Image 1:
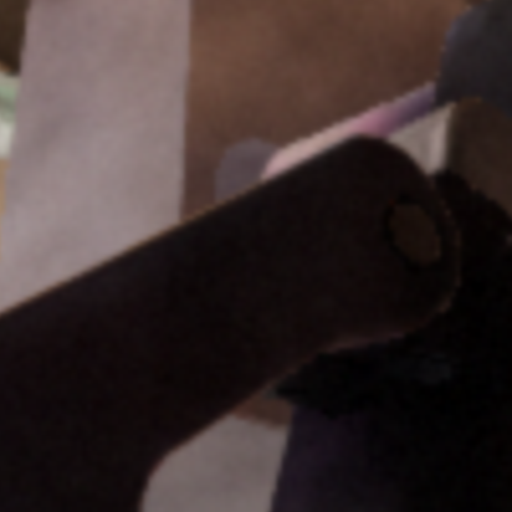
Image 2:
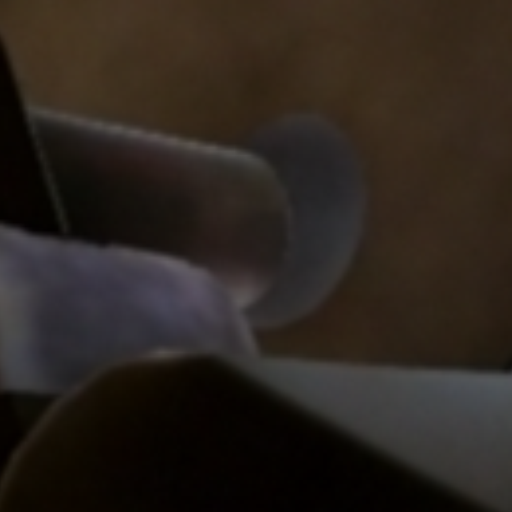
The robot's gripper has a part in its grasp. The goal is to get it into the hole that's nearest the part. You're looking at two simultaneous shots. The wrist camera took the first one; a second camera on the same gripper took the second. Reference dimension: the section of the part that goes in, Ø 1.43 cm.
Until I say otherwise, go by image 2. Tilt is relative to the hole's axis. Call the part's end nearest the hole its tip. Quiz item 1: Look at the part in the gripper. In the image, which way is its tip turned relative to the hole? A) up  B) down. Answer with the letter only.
A
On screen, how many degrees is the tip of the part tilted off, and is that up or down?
5°, up
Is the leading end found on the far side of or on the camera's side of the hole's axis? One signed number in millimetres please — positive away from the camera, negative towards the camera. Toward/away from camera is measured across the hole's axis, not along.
-1.0
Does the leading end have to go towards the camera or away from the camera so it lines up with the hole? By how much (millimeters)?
Away, 1.0 mm
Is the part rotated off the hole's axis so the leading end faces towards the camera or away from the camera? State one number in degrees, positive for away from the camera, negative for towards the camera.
6
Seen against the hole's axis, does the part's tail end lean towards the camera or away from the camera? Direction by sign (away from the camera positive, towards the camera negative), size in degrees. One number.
-6
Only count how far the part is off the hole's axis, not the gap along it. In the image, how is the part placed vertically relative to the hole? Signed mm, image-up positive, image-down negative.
-2.2 mm
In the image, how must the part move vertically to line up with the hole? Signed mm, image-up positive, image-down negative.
+2.2 mm
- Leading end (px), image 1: (304, 203)
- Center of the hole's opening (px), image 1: (278, 214)
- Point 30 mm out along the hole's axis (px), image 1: (458, 115)
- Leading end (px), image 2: (231, 232)
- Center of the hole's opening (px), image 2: (279, 219)
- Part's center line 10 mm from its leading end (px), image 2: (151, 222)
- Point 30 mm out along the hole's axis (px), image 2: (16, 145)
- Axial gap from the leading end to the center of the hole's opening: 6.3 mm
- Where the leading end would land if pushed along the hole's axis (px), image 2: (279, 244)
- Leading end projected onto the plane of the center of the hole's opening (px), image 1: (269, 222)
